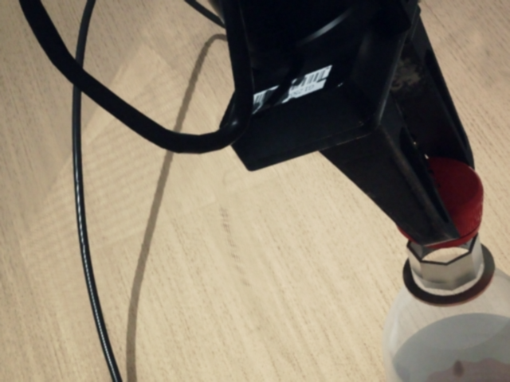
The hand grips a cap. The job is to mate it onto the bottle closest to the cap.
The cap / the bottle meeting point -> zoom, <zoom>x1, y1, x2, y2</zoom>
<zoom>370, 180, 500, 310</zoom>
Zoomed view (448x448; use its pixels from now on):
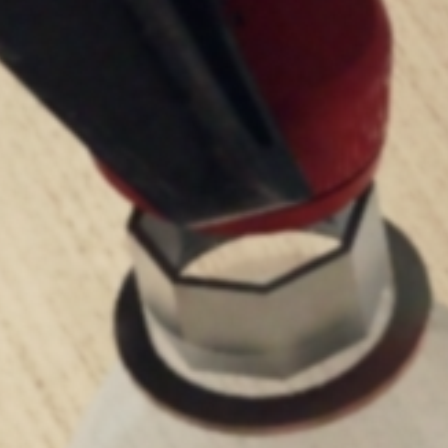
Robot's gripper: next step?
Tilt the cap's top 12 degrees left, pivoting on its leading end. Move the cap 5.9 mm toward the camera. Then guide it straight on.
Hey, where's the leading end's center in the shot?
[233, 129]
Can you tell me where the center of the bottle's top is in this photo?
[249, 204]
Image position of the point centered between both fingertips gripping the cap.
[289, 96]
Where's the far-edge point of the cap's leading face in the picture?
[212, 27]
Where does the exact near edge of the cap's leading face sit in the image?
[255, 236]
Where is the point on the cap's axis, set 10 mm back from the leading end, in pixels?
[239, 59]
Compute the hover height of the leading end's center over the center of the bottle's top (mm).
5.1
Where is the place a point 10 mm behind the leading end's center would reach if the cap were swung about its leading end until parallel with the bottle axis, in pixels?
[219, 61]
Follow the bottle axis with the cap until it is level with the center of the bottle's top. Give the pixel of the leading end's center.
[240, 164]
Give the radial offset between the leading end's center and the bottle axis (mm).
5.9
